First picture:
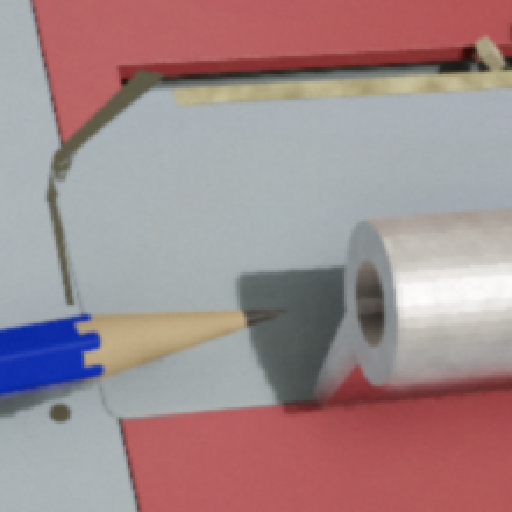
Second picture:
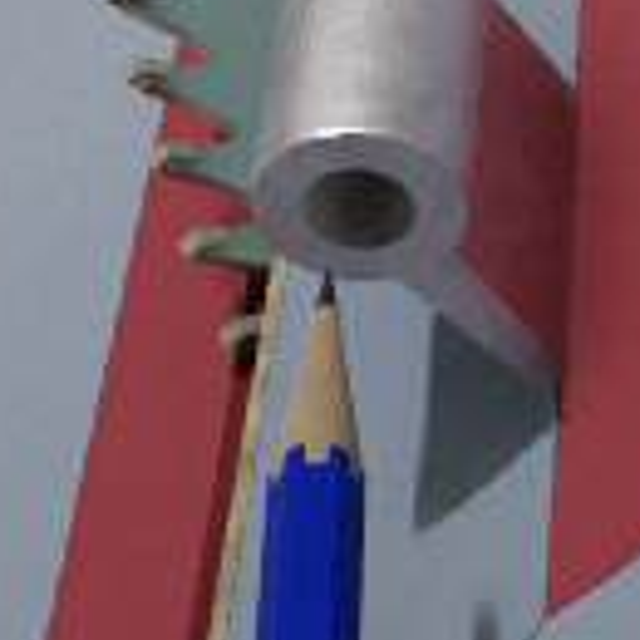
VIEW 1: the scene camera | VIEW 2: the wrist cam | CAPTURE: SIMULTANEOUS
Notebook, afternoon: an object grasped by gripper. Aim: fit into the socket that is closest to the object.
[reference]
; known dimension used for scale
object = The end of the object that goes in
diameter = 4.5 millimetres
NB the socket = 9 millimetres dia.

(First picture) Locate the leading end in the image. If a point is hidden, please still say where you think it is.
(285, 311)

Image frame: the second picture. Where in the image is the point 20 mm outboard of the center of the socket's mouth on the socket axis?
(332, 417)

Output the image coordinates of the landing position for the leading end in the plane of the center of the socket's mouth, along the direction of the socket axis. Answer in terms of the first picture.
(384, 302)

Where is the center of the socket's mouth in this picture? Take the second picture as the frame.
(359, 209)

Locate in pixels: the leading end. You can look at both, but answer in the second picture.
(328, 270)

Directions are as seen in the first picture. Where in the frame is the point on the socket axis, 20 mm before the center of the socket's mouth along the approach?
(177, 321)

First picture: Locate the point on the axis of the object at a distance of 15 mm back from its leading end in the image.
(140, 338)

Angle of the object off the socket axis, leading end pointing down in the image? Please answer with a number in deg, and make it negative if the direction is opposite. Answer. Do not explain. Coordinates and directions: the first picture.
-5

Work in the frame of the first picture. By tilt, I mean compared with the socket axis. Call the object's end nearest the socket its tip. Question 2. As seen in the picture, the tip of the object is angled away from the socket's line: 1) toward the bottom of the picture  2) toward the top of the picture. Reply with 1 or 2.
2

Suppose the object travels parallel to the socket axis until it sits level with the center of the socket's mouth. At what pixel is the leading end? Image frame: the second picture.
(342, 169)

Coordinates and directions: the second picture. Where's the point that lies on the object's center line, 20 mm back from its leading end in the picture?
(316, 478)

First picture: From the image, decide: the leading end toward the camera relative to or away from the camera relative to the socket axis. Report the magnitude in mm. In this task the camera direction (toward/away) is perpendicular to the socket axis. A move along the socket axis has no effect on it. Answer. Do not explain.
5 mm toward

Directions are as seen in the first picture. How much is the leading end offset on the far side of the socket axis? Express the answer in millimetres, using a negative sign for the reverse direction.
-5

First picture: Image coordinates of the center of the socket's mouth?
(370, 303)
